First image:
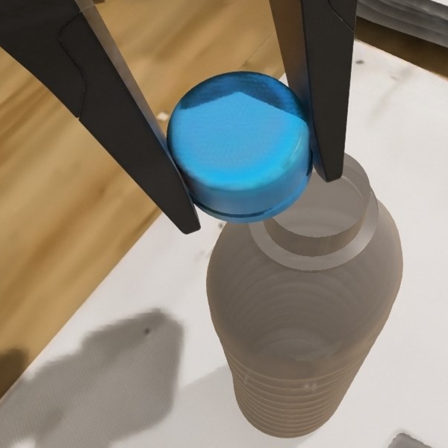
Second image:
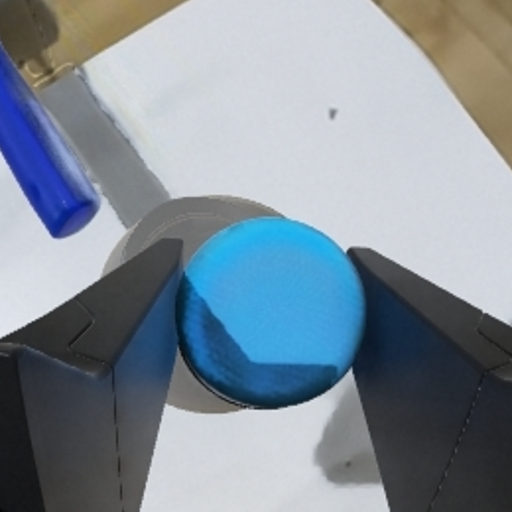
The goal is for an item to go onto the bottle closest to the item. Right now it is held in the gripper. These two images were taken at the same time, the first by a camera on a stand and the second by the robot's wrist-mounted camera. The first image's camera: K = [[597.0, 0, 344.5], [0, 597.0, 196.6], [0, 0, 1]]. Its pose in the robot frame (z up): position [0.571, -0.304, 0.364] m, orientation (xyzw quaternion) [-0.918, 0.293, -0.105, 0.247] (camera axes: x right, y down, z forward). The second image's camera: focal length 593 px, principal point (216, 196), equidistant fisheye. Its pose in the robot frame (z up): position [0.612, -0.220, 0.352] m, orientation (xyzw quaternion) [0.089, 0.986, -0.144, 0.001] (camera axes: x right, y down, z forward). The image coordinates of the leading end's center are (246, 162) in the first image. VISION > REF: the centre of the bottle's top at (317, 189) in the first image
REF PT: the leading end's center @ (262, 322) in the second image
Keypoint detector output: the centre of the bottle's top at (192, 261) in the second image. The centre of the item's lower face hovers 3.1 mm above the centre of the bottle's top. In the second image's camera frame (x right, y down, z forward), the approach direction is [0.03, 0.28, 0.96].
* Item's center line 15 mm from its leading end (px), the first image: (236, 128)
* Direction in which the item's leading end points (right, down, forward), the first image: [0.00, 0.44, 0.90]
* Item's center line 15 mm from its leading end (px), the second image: (274, 310)
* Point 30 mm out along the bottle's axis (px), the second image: (178, 223)
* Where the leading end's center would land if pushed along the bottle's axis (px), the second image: (261, 324)
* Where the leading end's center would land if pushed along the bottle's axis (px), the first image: (247, 169)
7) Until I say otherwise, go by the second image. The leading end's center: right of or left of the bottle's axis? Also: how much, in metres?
Right, 0.0131 m
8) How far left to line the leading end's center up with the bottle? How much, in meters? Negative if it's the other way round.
0.0131
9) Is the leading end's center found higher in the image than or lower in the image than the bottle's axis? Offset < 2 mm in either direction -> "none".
Lower
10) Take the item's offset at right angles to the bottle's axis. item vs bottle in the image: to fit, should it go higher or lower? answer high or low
high
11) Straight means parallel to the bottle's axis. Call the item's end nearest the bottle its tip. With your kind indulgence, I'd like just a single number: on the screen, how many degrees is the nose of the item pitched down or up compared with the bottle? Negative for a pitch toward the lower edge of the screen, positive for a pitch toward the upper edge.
-3°
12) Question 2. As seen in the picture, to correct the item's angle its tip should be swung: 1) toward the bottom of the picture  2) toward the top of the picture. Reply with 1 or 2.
2
